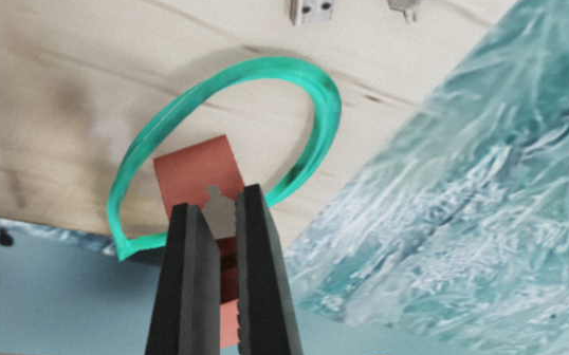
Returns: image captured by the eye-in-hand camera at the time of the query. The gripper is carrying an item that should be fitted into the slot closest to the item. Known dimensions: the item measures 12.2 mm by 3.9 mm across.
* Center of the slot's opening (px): (231, 260)
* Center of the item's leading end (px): (232, 240)
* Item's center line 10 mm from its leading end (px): (220, 214)
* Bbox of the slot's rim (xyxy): [209, 247, 253, 273]
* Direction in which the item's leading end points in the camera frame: [0.33, 0.77, 0.55]
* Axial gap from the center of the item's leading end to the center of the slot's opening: 13.2 mm
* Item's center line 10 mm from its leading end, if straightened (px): (225, 221)
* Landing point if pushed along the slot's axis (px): (240, 263)

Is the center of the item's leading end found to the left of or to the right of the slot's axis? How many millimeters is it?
2.3 mm right

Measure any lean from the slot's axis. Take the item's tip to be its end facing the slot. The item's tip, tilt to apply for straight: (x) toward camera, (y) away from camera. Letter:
y

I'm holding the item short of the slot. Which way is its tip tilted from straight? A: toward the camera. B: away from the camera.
A

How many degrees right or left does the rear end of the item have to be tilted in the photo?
2° right.

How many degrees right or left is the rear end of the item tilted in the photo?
2° left.

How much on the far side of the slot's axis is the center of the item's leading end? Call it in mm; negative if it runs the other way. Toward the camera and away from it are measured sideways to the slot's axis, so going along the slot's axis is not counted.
-2.0

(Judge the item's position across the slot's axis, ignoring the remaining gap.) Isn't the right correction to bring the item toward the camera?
No

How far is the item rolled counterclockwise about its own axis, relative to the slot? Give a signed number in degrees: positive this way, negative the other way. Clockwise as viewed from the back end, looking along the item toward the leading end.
-17

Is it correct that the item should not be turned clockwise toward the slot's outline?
Yes

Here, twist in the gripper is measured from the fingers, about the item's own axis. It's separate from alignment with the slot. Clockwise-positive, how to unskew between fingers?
-6°

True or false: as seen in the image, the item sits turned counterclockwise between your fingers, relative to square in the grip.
False
